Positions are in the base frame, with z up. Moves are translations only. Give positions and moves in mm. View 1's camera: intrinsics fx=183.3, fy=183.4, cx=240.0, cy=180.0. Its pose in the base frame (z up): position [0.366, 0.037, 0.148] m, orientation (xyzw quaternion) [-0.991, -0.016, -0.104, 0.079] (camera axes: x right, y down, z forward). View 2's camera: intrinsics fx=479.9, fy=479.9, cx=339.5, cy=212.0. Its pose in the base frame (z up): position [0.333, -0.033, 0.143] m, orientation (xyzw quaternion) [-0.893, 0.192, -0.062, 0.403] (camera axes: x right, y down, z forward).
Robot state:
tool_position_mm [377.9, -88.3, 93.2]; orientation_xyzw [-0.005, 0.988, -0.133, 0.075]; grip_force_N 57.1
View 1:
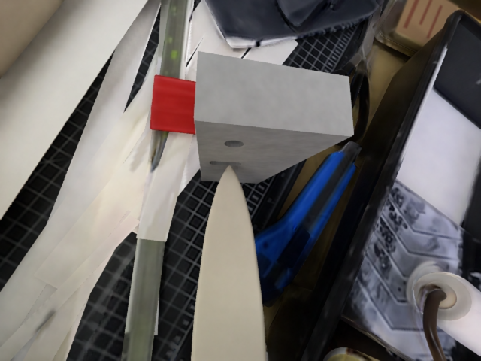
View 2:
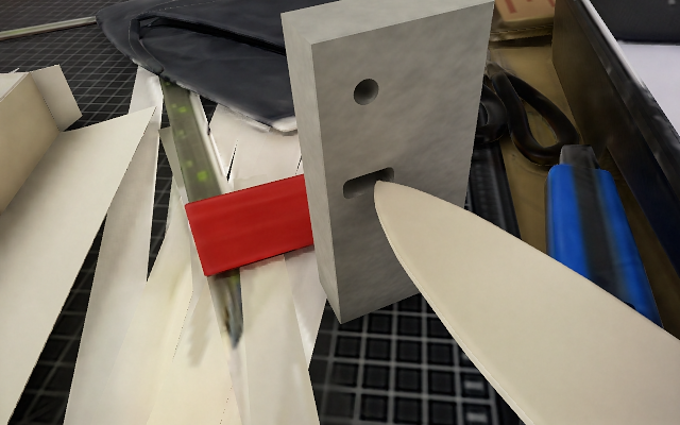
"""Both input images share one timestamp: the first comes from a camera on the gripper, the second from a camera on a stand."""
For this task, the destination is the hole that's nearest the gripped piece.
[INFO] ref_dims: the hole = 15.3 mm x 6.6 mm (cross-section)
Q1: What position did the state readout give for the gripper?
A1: [377.9, -88.3, 93.2]

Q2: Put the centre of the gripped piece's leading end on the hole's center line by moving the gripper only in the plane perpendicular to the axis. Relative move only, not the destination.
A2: [-2.3, 0.0, 1.2]
